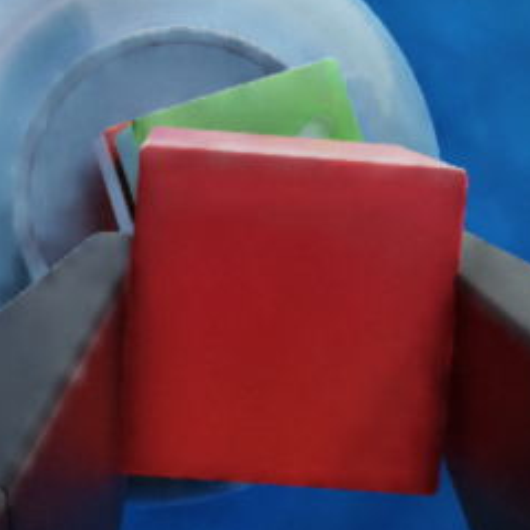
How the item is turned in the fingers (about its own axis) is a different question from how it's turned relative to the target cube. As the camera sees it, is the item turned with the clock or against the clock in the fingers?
with

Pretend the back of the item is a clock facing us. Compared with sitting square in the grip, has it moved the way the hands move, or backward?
It has moved the way the hands move, 6°.

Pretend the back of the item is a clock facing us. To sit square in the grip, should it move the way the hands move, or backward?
It should move backward, 6°.

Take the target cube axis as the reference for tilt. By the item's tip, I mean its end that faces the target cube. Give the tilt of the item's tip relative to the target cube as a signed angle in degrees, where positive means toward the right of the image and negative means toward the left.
+8°

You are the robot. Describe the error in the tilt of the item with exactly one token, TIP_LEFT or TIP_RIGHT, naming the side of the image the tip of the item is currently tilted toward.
TIP_RIGHT

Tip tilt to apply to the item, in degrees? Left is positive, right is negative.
+8°

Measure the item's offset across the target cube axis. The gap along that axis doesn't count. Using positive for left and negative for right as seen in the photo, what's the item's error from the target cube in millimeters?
+4 mm

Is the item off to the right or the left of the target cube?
It's off to the left.

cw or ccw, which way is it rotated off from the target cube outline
cw

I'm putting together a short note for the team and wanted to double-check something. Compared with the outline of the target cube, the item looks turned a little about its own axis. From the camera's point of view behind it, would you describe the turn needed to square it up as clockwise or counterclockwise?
Counterclockwise

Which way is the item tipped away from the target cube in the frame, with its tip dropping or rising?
rising

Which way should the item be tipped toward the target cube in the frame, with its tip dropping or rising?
dropping

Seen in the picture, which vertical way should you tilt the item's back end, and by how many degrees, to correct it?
Up, 8°

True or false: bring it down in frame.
False

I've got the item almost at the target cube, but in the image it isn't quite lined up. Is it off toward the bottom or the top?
bottom
